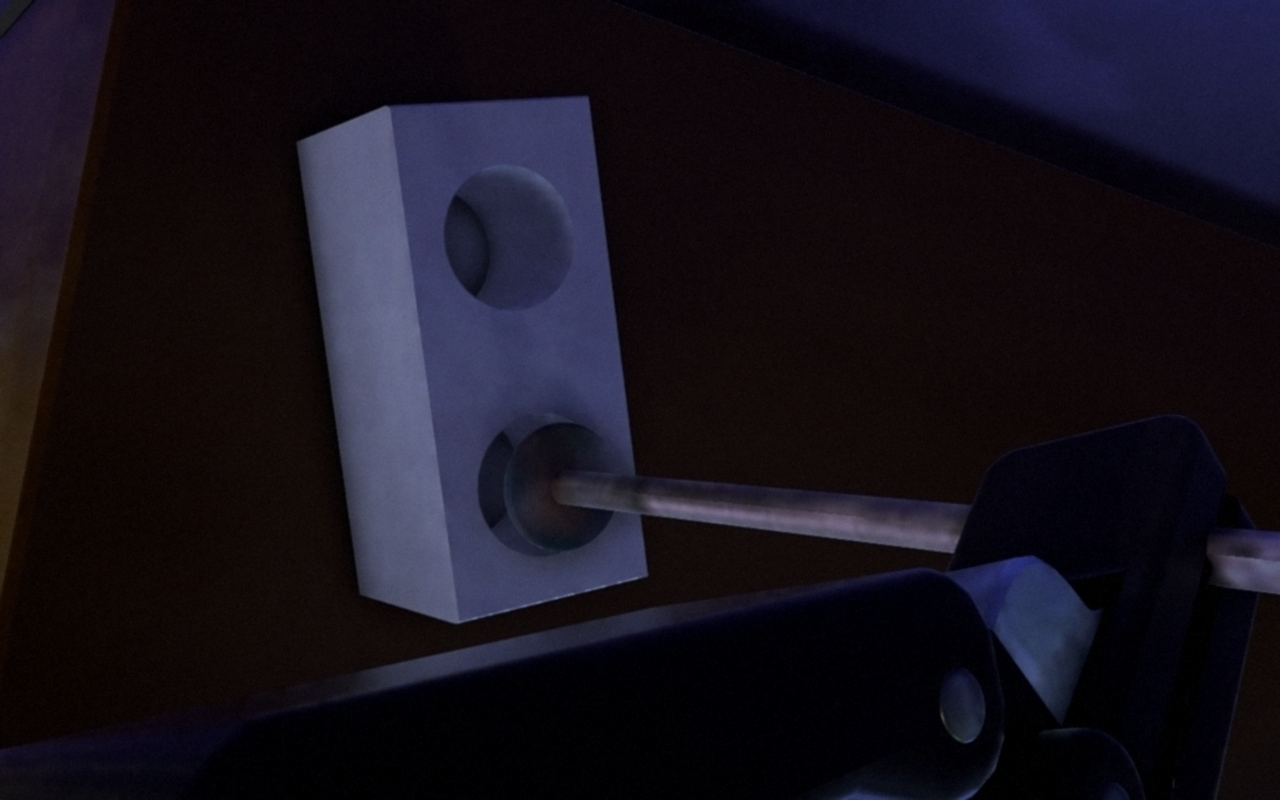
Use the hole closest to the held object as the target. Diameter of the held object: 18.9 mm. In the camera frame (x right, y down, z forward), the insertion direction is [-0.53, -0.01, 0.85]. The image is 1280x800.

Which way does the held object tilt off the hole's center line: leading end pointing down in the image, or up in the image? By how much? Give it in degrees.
0 deg

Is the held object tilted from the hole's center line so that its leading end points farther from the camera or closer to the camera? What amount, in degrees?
Closer, 1 deg

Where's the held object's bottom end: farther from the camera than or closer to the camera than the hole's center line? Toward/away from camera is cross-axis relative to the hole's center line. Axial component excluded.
Farther

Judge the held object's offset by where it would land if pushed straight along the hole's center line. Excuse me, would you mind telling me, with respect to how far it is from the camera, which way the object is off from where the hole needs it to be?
Too far from the camera

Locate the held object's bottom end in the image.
[559, 486]

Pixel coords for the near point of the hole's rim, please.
[477, 477]

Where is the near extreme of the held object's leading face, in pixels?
[502, 480]

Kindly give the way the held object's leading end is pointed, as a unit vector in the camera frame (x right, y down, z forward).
[-0.55, -0.01, 0.84]

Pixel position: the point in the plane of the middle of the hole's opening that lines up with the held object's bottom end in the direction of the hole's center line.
[554, 485]

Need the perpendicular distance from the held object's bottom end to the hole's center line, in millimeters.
2.0 mm
